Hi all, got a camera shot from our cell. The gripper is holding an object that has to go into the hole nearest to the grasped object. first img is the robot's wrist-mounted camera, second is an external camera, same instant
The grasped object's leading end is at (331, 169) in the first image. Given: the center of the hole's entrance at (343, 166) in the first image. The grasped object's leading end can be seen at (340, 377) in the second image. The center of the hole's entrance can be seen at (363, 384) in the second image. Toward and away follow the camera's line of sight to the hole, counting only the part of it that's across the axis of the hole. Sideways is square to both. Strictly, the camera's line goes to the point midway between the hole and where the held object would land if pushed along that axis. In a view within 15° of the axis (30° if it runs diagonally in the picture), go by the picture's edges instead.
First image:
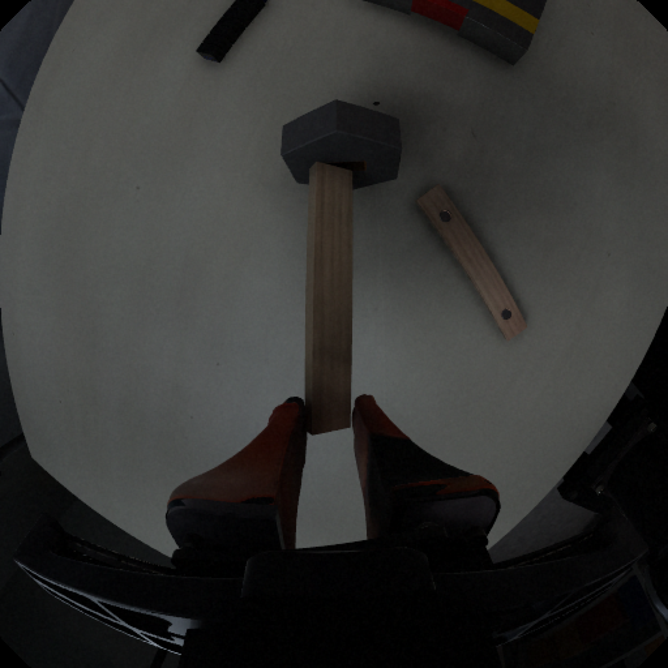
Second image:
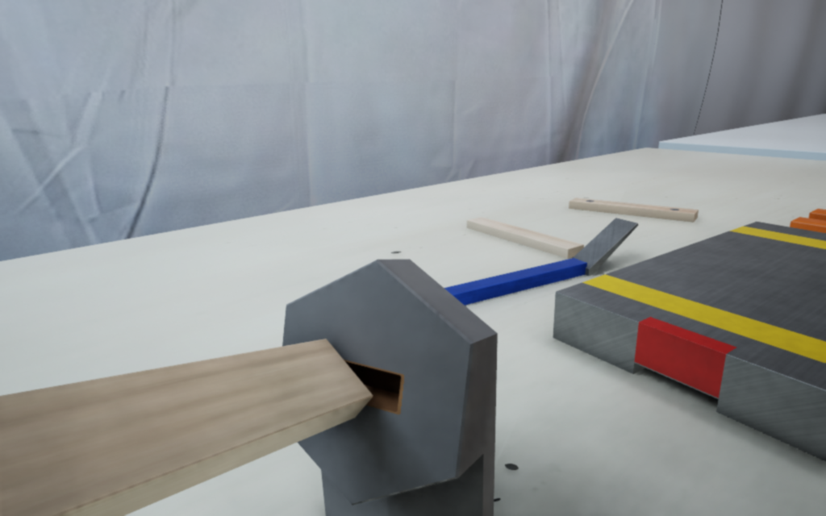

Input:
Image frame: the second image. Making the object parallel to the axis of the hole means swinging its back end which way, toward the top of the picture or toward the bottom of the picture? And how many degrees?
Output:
Down, 2 deg
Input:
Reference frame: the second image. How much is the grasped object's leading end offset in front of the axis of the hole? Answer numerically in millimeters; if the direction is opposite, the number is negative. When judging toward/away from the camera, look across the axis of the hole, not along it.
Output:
-4.2
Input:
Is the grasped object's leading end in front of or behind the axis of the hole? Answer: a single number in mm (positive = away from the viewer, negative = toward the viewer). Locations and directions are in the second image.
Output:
4.2
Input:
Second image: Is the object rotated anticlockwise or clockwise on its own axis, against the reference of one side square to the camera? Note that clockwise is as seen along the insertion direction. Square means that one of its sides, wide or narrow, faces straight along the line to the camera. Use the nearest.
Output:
Anticlockwise
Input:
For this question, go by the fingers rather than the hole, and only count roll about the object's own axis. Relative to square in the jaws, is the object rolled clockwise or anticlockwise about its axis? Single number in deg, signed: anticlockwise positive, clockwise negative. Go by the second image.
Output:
-26
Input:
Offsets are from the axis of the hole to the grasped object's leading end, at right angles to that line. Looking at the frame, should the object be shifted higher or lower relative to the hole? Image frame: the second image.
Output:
Lower
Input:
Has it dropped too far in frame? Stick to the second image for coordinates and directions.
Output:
No
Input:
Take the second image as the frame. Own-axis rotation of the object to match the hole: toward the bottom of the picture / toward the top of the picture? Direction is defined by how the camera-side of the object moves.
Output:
Up
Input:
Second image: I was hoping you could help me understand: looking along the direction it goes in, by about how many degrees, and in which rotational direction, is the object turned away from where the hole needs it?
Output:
35° clockwise
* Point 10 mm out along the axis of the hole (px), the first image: (343, 186)
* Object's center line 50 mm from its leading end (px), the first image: (329, 282)
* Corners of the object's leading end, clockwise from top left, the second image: (326, 337), (374, 395), (355, 418), (308, 360)
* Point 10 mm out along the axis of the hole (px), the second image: (336, 395)
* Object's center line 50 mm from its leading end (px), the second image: (129, 440)
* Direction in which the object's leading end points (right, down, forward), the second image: [0.46, 0.03, 0.89]
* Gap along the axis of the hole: 1.3 mm
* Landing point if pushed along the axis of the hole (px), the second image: (344, 376)
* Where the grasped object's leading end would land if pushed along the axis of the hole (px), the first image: (331, 166)
